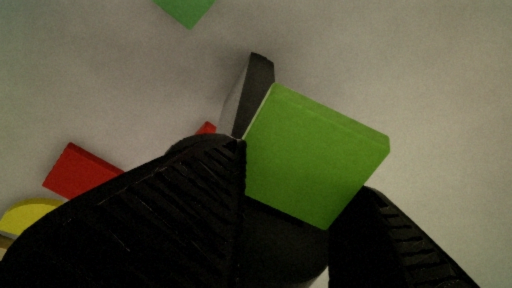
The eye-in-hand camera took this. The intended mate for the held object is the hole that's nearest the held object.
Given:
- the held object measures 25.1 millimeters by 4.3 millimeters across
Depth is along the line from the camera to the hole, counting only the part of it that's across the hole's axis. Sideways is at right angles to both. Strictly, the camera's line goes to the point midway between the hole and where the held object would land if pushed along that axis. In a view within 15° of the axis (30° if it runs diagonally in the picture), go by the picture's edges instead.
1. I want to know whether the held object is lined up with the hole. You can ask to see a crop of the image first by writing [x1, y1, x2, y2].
[160, 28, 420, 288]
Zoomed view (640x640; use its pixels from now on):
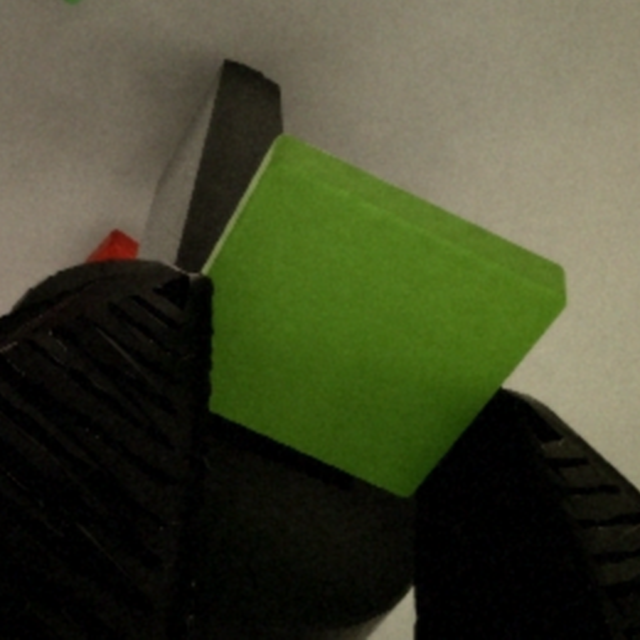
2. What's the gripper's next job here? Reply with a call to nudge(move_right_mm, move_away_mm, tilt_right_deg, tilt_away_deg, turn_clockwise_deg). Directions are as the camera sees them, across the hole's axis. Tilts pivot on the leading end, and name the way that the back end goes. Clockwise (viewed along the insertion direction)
nudge(-4.3, 5.2, 1, 5, -5)
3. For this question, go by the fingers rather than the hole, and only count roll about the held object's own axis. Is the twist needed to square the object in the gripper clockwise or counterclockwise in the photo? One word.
counterclockwise
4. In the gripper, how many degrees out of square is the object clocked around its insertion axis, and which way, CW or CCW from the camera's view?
7° CW
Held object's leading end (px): [281, 426]
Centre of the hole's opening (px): [227, 420]
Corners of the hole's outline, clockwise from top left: [101, 346], [351, 450], [353, 494], [92, 387]
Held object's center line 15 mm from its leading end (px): [362, 309]
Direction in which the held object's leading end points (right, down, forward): [-0.41, 0.69, 0.60]
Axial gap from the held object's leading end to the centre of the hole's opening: 7 mm
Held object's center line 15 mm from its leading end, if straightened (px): [369, 303]
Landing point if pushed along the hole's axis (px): [246, 476]
